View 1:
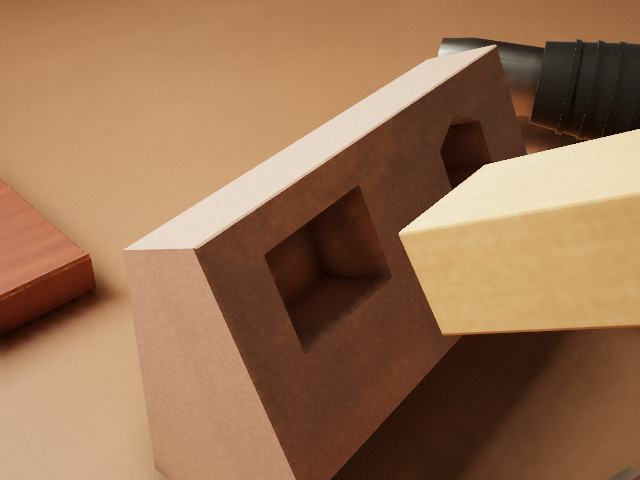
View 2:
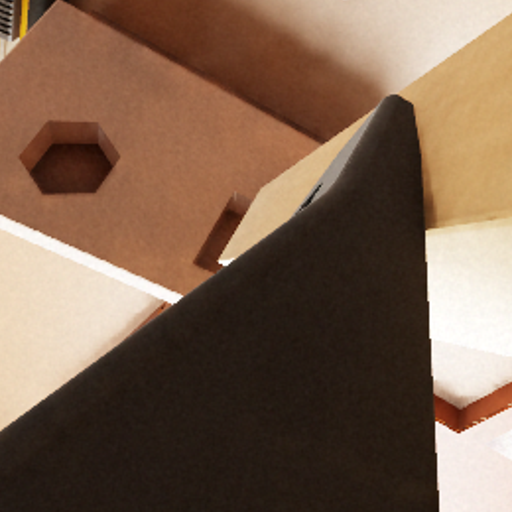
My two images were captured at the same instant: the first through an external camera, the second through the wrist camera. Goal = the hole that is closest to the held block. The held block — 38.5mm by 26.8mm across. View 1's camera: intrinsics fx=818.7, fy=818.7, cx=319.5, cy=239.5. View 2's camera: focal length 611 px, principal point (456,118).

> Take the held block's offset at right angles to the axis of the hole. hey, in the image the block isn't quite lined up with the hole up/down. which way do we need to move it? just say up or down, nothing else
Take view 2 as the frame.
up
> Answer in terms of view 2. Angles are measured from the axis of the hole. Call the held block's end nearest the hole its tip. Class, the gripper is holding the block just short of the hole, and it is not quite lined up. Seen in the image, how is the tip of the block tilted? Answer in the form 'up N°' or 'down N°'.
up 7°
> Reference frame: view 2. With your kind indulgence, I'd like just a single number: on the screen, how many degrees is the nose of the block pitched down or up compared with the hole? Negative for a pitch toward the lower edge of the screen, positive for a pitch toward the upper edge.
+7°
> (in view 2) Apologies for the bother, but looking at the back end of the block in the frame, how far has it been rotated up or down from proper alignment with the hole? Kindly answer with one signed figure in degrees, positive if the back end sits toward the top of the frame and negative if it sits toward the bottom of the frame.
-7°
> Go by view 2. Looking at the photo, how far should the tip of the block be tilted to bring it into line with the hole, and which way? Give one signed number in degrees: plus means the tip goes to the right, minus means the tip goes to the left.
-2°
